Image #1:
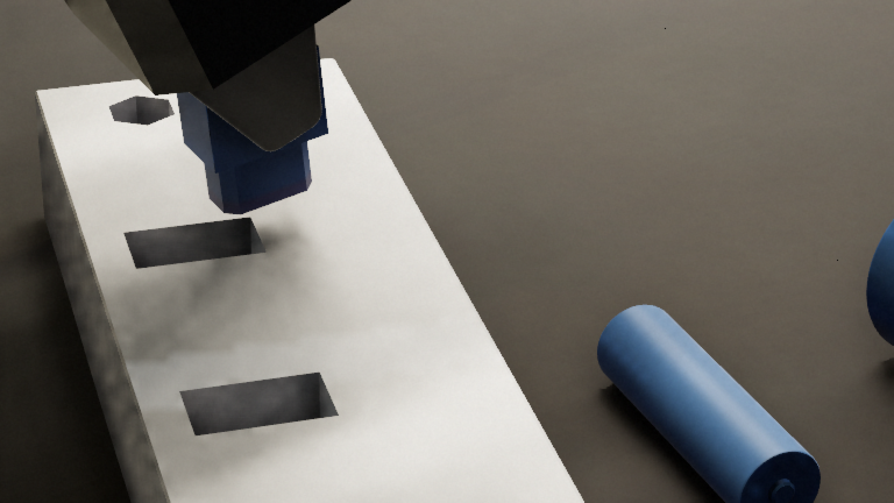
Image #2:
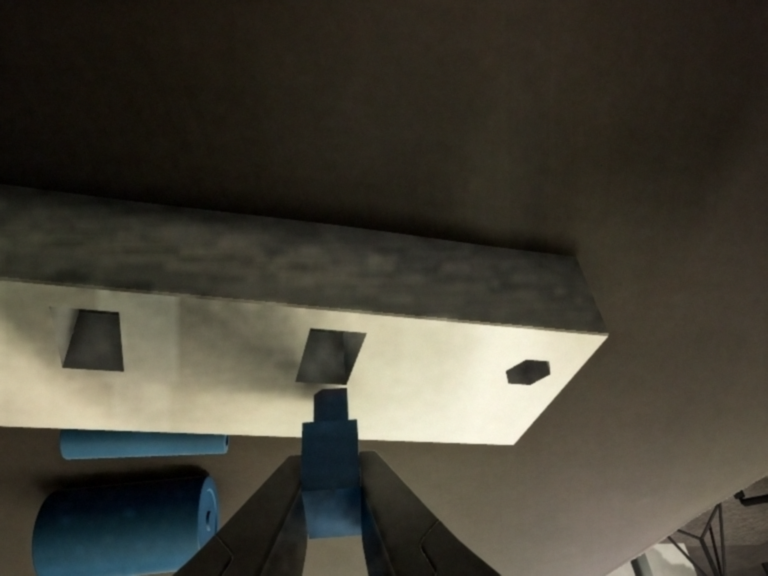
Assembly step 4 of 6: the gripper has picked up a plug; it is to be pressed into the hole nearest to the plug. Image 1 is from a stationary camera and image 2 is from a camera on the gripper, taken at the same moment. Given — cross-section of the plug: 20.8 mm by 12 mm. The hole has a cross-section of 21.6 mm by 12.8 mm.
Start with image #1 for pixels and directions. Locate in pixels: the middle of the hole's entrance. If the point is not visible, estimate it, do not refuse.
(194, 242)
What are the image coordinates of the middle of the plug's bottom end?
(263, 192)
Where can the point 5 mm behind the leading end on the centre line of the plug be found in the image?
(259, 166)
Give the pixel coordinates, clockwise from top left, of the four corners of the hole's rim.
(123, 232), (250, 216), (266, 252), (136, 268)
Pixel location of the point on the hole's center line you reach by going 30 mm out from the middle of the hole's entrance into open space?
(186, 77)
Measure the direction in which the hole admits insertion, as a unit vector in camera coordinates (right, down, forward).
[0.00, 0.88, 0.48]
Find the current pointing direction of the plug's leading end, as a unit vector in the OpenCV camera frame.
[0.07, 0.83, 0.55]
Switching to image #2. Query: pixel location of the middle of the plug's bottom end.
(332, 409)
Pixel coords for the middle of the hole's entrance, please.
(329, 358)
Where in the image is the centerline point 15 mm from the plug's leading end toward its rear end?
(332, 464)
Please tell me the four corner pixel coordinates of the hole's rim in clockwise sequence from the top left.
(310, 328), (366, 332), (346, 385), (295, 382)
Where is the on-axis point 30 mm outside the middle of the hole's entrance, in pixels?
(335, 481)
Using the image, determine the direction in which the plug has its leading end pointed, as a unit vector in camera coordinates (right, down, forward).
[-0.07, -0.68, 0.73]
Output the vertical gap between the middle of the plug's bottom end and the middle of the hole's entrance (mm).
6.2
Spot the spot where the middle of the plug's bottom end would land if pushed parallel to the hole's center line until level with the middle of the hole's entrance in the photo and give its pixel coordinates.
(331, 387)
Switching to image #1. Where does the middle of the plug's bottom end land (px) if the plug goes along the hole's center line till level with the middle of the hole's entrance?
(264, 225)
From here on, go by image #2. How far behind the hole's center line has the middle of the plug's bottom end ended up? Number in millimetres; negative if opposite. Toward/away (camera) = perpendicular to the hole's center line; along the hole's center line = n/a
12.8
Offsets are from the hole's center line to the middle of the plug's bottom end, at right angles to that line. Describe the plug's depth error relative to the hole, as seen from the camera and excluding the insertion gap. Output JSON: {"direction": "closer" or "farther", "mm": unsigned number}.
{"direction": "farther", "mm": 12.8}
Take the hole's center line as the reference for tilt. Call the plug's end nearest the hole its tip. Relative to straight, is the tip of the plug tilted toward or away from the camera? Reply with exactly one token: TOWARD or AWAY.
AWAY
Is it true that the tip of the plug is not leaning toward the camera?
Yes
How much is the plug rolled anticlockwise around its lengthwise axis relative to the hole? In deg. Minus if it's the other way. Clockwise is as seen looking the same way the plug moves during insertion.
15
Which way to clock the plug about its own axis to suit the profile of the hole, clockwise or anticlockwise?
Clockwise
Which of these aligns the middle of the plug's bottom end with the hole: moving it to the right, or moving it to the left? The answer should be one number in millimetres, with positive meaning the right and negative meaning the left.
-0.1
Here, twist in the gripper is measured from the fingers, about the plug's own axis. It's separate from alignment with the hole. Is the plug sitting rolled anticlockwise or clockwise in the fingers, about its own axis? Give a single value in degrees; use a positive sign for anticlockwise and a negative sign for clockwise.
1
